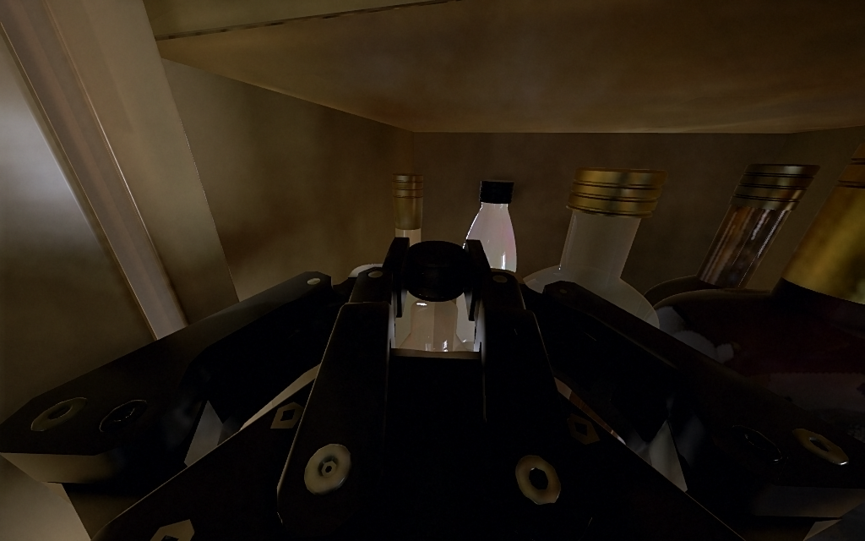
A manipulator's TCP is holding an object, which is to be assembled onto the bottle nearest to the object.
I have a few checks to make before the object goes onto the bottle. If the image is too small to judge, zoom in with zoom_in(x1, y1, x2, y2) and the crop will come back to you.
zoom_in(380, 230, 500, 350)
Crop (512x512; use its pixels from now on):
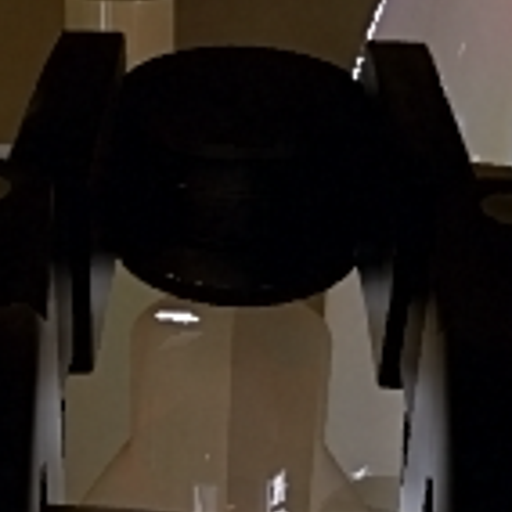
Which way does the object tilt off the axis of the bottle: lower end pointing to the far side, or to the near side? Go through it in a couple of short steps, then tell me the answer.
Lower end at (236, 236)
10 mm back along its center line: (239, 162)
If it were straight, that would be at (239, 159)
The difference has a component of 2.5 px to the near side
At about 3.4 px/mm, that's 2.5 / 3.4 = 0.7 mm
Its upper end leans asin(0.7 / 10) = 4° that way, so its lower end points to the far side
So: Far side
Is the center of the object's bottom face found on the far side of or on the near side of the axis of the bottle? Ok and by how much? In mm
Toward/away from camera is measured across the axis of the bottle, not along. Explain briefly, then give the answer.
Lower end at (236, 236), bottle at (231, 335)
Gap along the axis ≈ 13.8 mm
Pushed straight on, it lands at (233, 335)
Its miss has a component of 0.1 px to the near side
Scale that way ≈ 4.34 px/mm
Offset = 0.1 / 4.34 = 0.0 mm
So: 0.0 mm
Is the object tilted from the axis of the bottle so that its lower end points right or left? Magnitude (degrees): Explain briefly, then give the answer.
Lower end at (236, 236)
10 mm back along its center line: (239, 162)
If it were straight, that would be at (239, 159)
The difference has a component of 0.1 px right
At about 8.7 px/mm, that's 0.1 / 8.7 = 0.0 mm
Its upper end leans asin(0.0 / 10) = 0° that way
So: 0°
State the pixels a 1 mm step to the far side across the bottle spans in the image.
4.3
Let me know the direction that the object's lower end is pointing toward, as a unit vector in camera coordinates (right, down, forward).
[-0.03, 0.88, 0.47]
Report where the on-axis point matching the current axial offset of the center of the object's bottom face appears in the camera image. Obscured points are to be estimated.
(235, 236)
